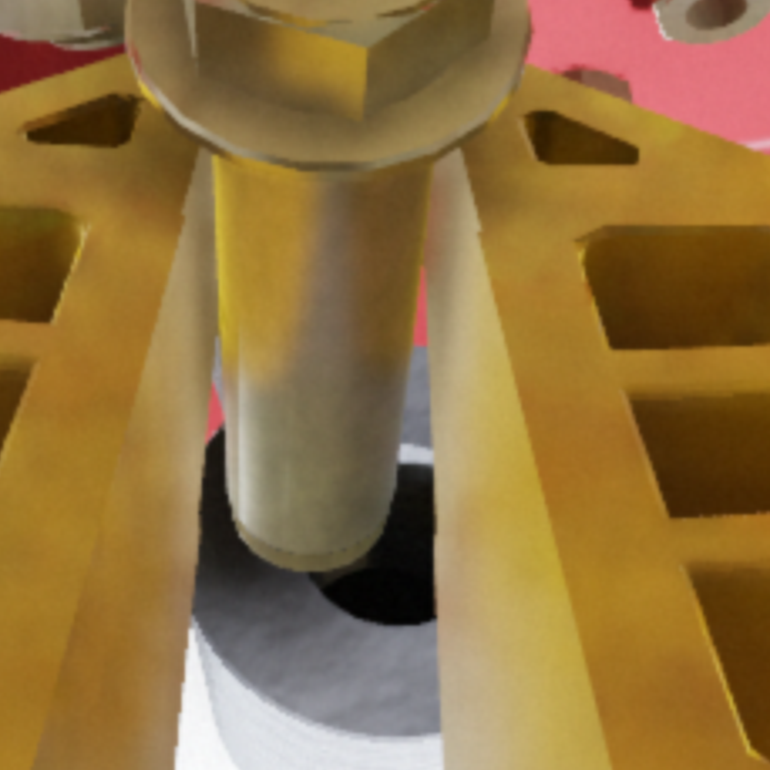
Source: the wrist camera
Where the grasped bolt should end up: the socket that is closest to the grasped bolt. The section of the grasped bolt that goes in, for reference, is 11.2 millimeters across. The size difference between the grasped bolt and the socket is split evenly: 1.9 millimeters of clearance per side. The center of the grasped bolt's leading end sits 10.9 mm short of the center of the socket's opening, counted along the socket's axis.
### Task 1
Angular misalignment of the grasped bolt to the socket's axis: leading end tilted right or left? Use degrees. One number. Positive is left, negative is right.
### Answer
0
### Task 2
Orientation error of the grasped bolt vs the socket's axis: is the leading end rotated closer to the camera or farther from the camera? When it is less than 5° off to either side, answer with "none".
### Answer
Closer
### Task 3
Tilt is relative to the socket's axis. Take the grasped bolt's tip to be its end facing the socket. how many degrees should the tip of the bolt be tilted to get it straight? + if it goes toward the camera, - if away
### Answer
-8°
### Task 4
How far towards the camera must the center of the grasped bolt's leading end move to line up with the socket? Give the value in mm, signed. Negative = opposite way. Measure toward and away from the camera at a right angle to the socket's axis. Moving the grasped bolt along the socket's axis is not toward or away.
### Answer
-2.0
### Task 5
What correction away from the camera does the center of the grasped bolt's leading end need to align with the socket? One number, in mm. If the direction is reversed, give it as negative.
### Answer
2.0
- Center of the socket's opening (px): (398, 533)
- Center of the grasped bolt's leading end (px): (310, 507)
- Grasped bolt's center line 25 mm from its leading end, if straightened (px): (311, 370)
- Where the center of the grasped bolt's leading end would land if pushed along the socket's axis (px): (309, 551)
